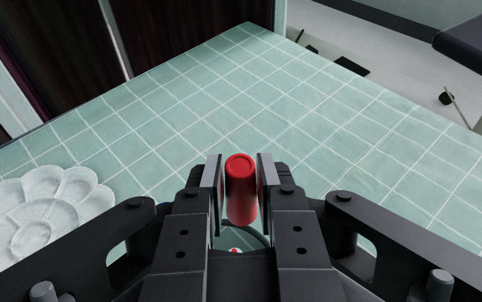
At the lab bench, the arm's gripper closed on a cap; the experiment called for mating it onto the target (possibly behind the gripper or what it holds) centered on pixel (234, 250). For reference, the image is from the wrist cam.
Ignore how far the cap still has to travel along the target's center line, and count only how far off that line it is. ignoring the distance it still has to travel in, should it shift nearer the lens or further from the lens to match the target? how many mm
nearer the lens, 11 mm

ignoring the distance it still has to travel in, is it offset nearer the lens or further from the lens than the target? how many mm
further from the lens, 11 mm

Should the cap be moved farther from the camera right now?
No

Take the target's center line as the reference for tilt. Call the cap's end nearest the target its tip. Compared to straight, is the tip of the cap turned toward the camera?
No

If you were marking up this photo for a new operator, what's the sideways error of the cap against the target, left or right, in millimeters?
Right, 7 mm

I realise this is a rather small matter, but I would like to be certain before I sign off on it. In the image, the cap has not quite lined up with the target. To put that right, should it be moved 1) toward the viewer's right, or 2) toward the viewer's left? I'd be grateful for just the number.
2

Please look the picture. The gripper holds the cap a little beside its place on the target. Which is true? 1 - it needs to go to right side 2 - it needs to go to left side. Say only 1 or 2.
2
